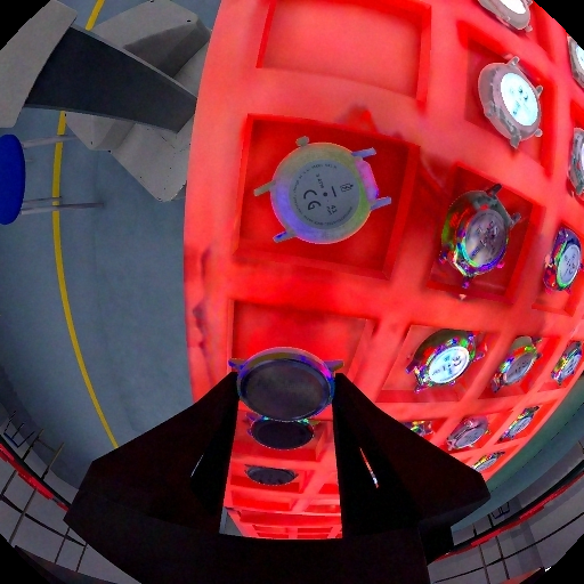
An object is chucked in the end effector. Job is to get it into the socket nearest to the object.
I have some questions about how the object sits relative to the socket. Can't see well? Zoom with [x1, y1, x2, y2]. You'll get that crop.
[150, 200, 480, 530]
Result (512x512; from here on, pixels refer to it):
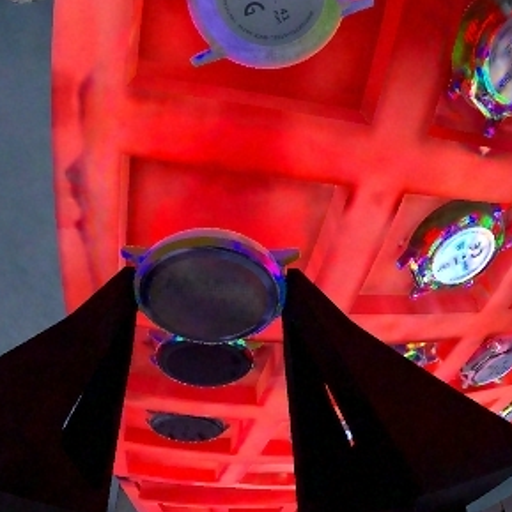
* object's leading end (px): (210, 275)
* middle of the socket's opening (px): (223, 246)
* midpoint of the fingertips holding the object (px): (209, 284)
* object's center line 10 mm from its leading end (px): (209, 298)
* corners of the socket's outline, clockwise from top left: (119, 152), (351, 185), (302, 312), (117, 289)
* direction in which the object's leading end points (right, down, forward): [0.03, -0.40, 0.91]
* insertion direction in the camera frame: [0.03, -0.42, 0.91]
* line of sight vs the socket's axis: 40°
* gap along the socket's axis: 12 mm
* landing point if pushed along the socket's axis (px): (212, 248)
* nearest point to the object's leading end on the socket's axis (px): (222, 272)
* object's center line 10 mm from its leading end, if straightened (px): (209, 299)

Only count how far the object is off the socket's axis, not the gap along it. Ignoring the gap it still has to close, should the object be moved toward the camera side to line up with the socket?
Yes

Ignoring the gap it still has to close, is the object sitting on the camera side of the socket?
No
